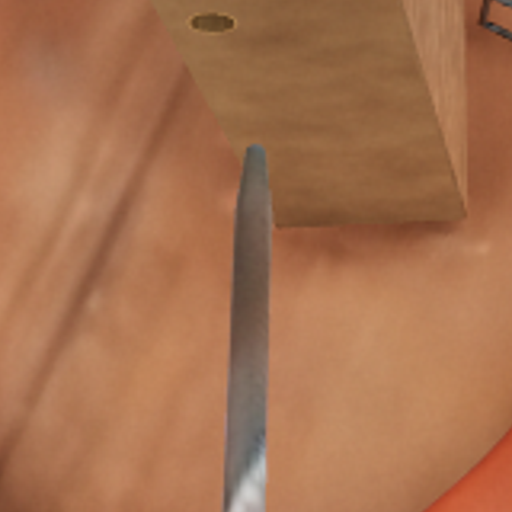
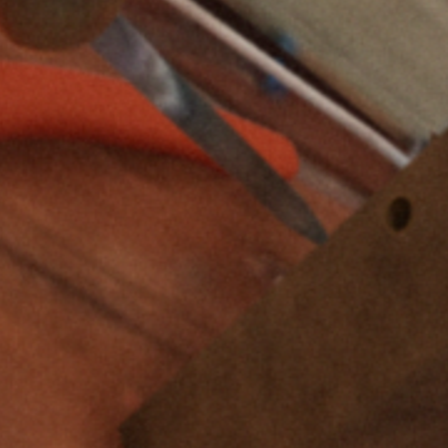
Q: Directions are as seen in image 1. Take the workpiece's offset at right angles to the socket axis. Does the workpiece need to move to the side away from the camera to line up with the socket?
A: No
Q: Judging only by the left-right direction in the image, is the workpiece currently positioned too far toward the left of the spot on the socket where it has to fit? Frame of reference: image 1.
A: No
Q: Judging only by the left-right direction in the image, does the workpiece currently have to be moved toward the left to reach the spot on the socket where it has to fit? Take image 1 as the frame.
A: Yes
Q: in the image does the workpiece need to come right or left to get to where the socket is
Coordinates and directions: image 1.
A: left
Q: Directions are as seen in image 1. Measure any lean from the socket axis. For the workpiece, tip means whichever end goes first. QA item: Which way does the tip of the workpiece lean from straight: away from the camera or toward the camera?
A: The tip leans 23.7° away from the camera.
